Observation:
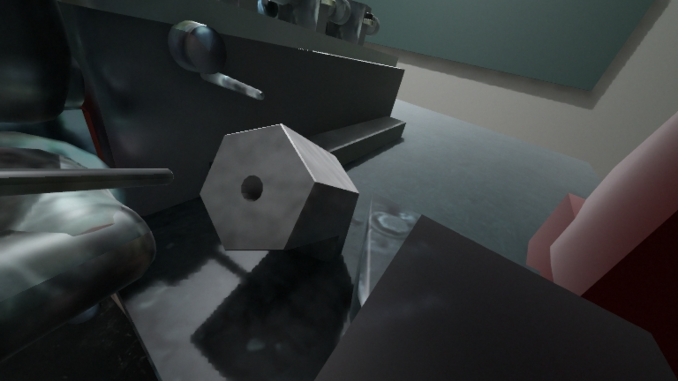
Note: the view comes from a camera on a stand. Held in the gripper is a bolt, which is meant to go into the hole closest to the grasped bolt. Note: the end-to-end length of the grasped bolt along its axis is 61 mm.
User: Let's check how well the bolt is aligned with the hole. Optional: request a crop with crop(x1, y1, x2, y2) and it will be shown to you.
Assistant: crop(10, 50, 320, 360)
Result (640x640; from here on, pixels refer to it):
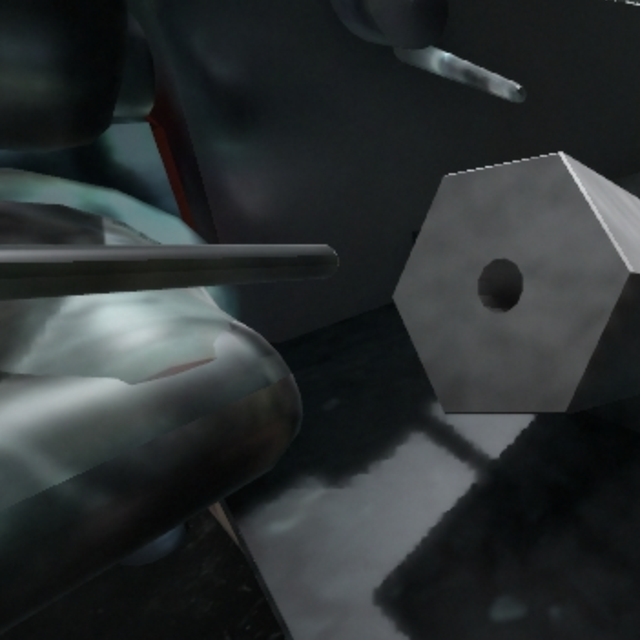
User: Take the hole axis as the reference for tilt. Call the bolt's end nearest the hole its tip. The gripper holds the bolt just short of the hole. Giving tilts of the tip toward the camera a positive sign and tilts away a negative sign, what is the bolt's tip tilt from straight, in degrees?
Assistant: -4°
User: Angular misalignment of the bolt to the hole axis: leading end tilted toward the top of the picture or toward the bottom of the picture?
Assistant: up
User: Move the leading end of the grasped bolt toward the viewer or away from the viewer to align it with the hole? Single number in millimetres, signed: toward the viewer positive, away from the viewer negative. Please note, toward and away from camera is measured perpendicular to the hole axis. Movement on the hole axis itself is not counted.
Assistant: 11
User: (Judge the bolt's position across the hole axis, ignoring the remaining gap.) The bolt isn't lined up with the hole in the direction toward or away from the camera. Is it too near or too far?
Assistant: Too far
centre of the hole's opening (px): (500, 285)
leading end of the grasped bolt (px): (328, 261)
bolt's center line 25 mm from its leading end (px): (28, 272)
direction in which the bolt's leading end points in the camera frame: [0.28, -0.09, 0.95]
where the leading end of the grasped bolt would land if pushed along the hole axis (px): (444, 276)
